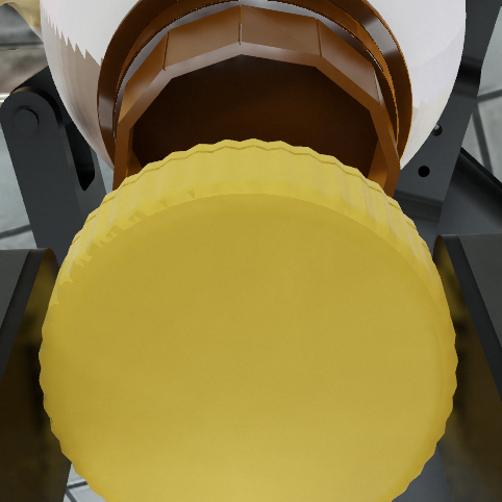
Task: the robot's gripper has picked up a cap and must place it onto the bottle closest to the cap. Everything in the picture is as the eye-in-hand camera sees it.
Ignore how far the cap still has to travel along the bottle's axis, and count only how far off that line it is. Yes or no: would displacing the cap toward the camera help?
Yes

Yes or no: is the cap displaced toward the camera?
No

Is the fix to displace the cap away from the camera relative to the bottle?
No

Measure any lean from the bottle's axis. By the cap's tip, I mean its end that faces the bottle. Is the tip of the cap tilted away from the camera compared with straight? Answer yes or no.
yes
